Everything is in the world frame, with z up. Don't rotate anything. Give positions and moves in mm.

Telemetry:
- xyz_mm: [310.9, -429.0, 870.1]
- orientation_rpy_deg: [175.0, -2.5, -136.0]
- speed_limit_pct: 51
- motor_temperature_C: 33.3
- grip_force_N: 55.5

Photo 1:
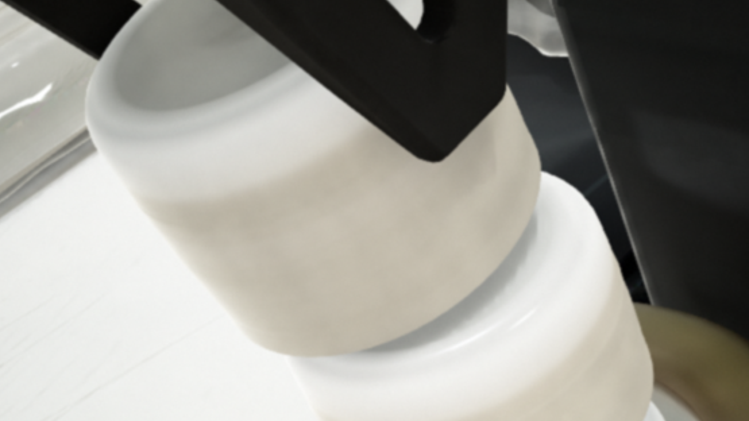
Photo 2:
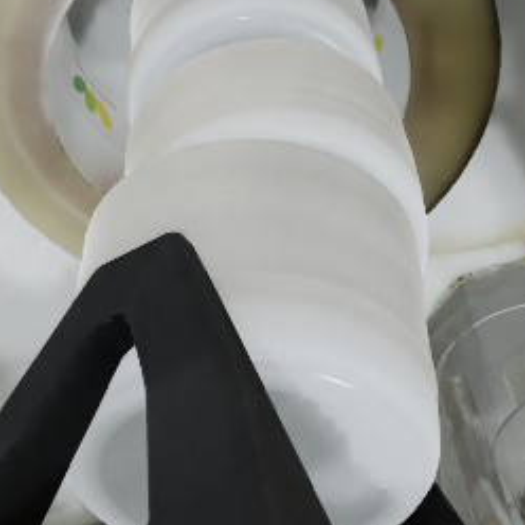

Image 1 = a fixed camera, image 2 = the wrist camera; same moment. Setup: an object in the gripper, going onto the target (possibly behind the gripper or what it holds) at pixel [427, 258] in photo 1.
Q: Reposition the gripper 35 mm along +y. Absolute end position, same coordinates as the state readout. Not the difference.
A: [310.9, -394.0, 870.1]
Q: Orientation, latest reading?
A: [175.0, -2.5, -136.0]
